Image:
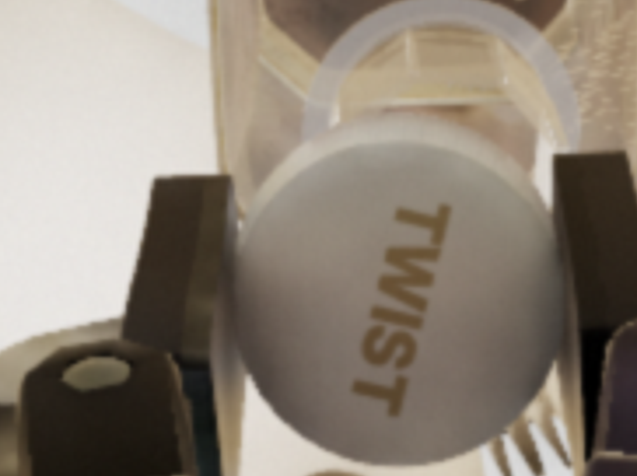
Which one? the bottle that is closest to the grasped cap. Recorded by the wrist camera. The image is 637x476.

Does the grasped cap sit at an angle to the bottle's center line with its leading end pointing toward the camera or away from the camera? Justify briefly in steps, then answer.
If it were straight, the grasped cap would be seen about 21° from end-on
It's seen about 7° from end-on
Its tail end leans 21 - 7 = 14° toward the camera, so its leading end points away from the camera
=> away
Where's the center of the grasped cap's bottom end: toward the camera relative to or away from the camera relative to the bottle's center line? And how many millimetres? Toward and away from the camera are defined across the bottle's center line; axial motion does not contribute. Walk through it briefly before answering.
Leading end at [398, 274], bottle at [451, 184]
Gap along the axis ≈ 20.9 mm
Pushed straight on, it lands at [394, 206]
Its miss has a component of 17.4 px away from the camera
Scale that way ≈ 8.76 px/mm
Offset = 17.4 / 8.76 = 2.0 mm
=> away, 2.0 mm
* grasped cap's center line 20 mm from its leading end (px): [397, 301]
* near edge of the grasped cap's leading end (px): [382, 112]
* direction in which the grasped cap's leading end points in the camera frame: [-0.09, -0.11, 0.99]
